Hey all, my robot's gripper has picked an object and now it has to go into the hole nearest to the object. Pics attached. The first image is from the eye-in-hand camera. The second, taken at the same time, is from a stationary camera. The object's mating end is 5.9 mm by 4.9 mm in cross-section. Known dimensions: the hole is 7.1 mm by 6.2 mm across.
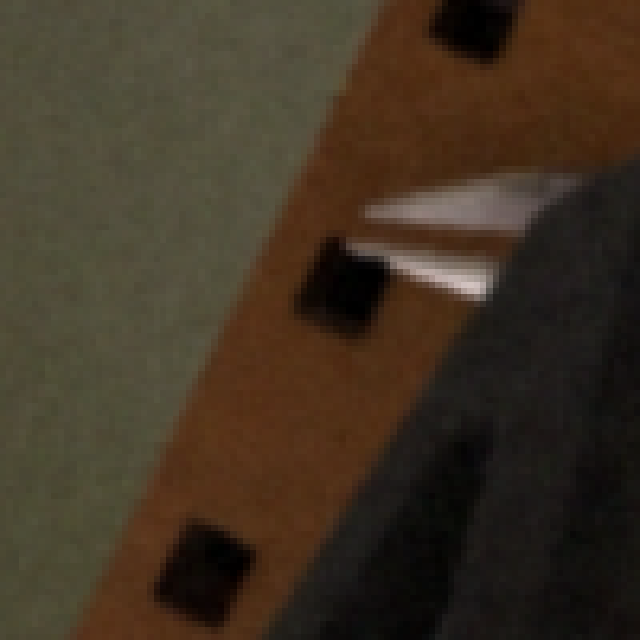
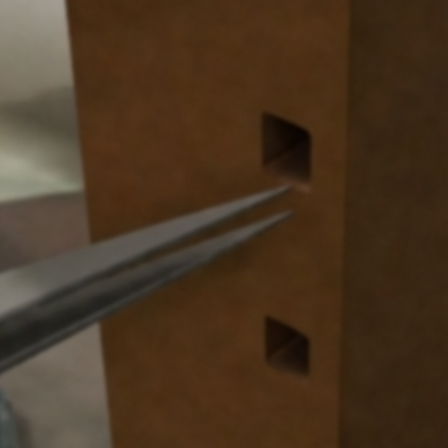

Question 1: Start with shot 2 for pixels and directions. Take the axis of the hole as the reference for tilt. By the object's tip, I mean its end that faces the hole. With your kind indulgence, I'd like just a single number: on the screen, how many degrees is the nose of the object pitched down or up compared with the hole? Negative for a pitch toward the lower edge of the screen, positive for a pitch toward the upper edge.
-10°
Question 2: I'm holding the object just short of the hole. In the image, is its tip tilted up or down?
Down
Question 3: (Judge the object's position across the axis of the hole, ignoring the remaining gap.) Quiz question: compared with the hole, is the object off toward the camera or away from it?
Away from it
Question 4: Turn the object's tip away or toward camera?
away
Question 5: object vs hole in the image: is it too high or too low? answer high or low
low
